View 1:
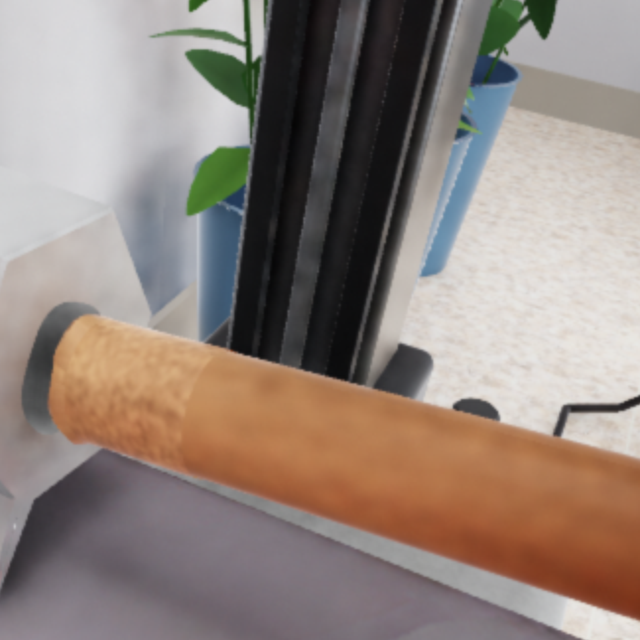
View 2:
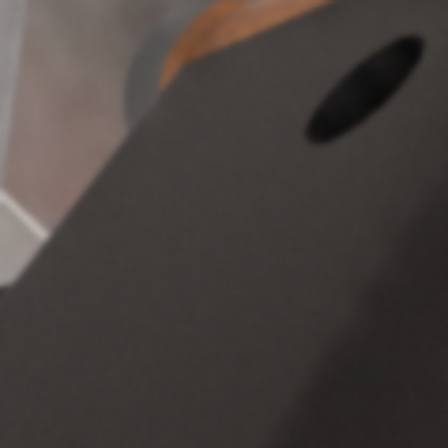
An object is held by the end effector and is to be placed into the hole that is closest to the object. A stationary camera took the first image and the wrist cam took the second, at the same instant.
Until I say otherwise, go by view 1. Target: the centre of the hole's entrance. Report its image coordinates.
[66, 367]

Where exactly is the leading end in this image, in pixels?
[83, 376]

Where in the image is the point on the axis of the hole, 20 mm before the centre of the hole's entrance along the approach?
[178, 416]

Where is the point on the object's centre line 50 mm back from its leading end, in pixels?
[398, 469]

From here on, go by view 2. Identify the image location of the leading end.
[249, 113]

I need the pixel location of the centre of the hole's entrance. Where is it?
[222, 121]

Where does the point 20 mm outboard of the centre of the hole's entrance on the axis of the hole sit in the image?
[367, 63]

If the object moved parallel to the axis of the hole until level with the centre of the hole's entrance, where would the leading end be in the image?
[225, 123]

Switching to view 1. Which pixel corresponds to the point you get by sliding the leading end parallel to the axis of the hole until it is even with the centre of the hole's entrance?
[64, 368]

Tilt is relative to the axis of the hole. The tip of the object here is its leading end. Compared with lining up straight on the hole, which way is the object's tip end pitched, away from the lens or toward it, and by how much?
Away from the lens, 4°

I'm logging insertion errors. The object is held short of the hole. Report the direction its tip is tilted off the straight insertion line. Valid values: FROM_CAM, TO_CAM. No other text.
FROM_CAM

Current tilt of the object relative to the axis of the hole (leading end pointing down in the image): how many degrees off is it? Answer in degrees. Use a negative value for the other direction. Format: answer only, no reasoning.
+6
